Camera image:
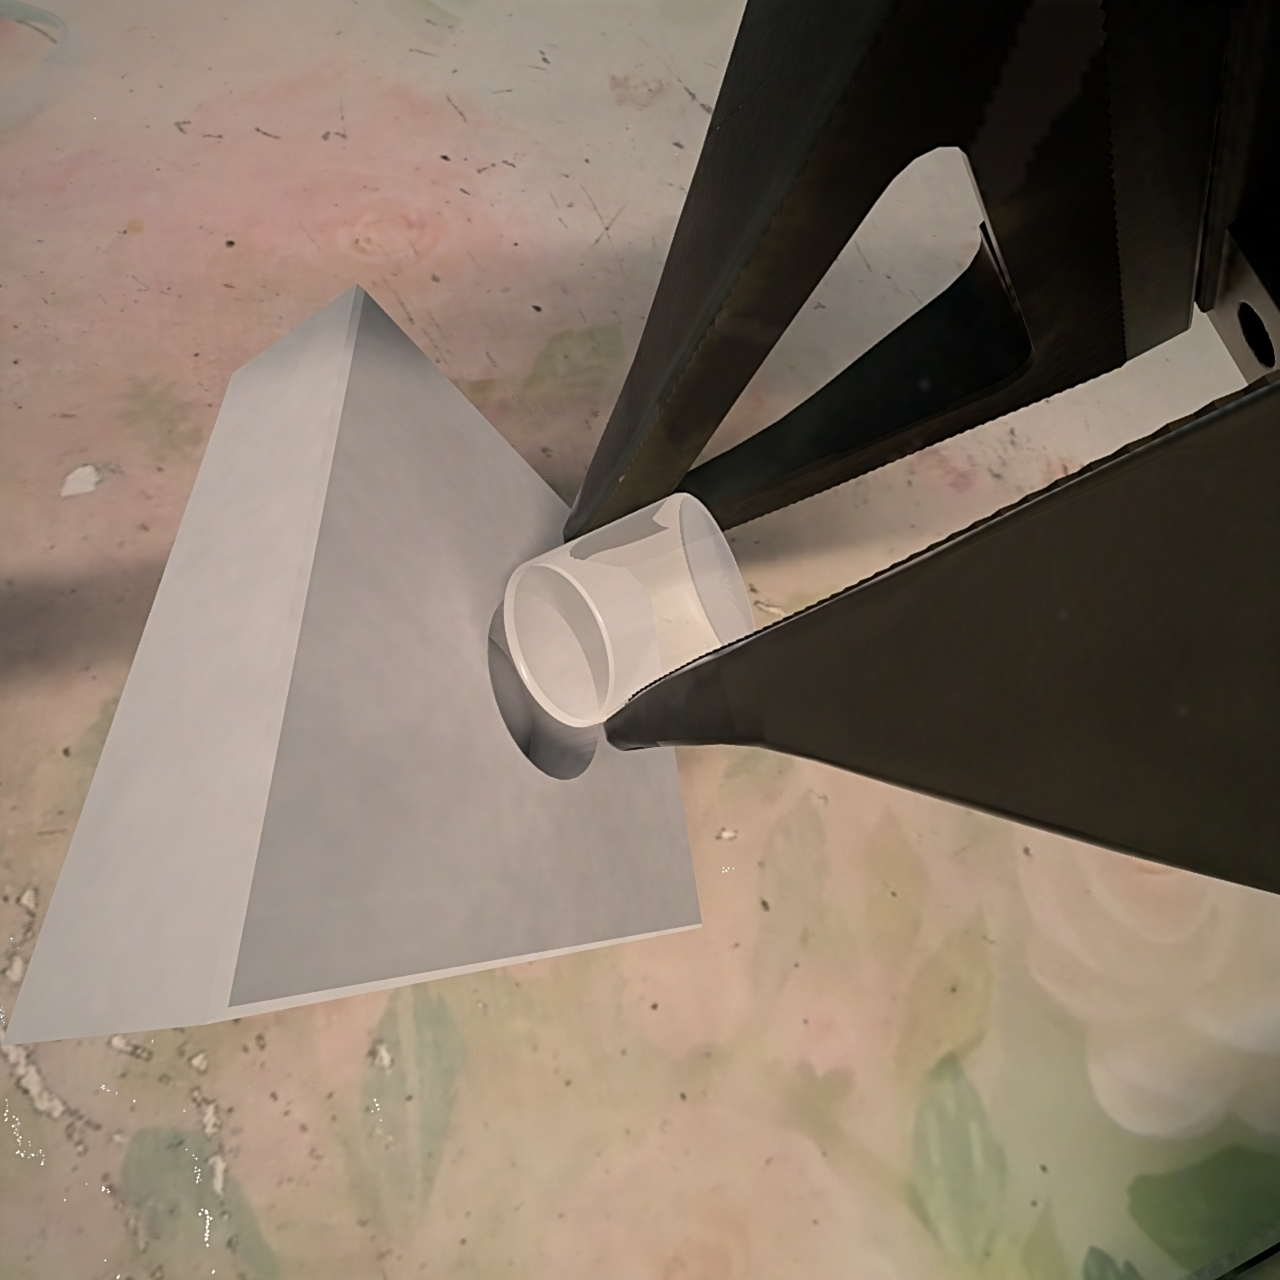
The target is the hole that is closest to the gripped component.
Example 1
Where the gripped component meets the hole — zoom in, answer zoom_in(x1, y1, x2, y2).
zoom_in(420, 330, 930, 840)
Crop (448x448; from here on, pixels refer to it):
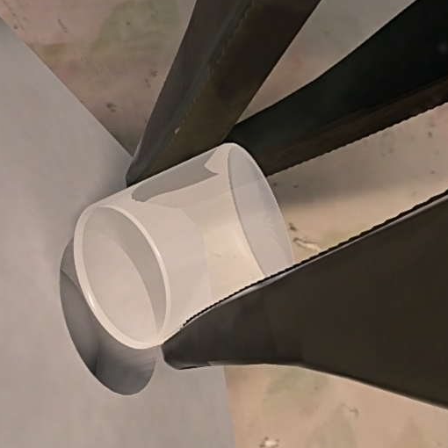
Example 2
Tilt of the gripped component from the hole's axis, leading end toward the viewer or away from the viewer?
Away
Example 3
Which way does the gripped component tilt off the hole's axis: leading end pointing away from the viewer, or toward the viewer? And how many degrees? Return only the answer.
Away, 5°
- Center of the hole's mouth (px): [115, 310]
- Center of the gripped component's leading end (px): [126, 274]
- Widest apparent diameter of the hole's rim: 171 px
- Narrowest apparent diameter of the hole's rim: 87 px
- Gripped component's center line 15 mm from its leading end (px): [203, 245]
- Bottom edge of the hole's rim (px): [142, 389]
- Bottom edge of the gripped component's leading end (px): [152, 346]
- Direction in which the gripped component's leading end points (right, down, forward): [-0.86, 0.30, 0.42]
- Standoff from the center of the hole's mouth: 3.7 mm
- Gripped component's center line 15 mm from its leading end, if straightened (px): [207, 245]
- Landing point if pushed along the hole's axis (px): [107, 280]
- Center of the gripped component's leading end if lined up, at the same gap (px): [134, 303]
